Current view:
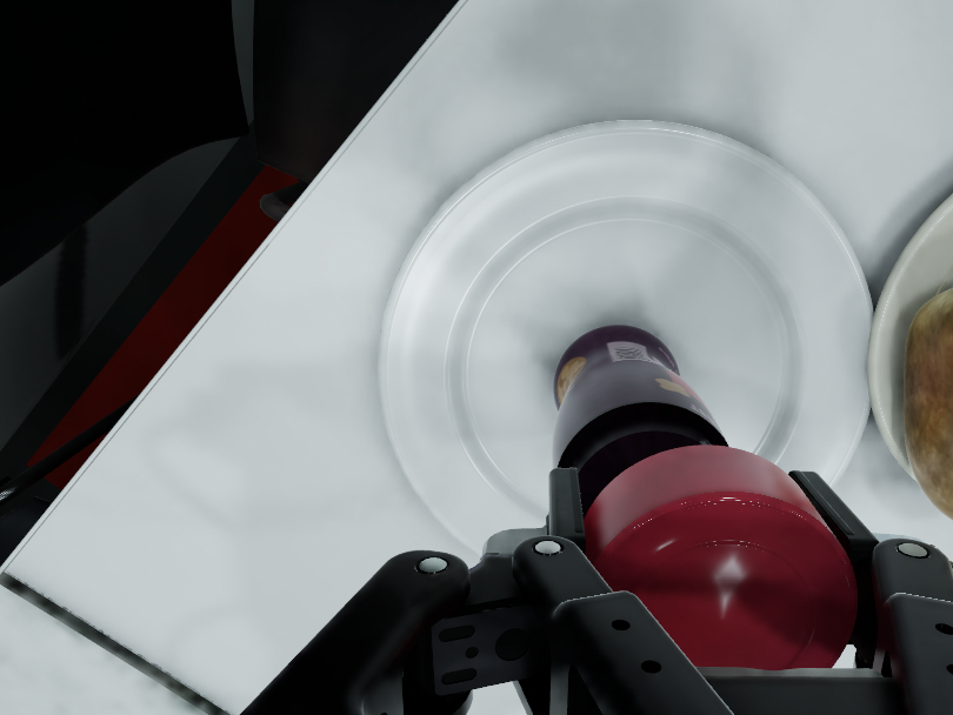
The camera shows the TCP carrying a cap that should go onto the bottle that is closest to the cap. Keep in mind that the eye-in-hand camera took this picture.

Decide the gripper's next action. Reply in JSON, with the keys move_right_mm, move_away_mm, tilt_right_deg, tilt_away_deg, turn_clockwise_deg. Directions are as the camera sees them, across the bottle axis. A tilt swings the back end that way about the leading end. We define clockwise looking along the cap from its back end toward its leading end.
{"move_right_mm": -6.4, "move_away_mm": 4.6, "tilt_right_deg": 1, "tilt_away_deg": -1, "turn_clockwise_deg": 0}
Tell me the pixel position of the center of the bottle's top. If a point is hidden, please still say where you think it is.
[651, 508]
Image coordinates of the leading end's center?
[696, 555]
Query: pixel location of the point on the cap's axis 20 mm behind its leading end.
[716, 614]
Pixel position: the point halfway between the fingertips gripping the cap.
[677, 503]
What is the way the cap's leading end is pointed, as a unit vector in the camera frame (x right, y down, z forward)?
[0.00, -0.36, 0.93]
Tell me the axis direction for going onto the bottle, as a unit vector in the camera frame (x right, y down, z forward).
[-0.01, -0.34, 0.94]
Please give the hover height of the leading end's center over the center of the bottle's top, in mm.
33.9 mm
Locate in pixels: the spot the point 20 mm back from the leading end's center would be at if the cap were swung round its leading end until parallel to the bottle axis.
[717, 612]
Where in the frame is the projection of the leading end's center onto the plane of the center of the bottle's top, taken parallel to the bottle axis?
[670, 485]
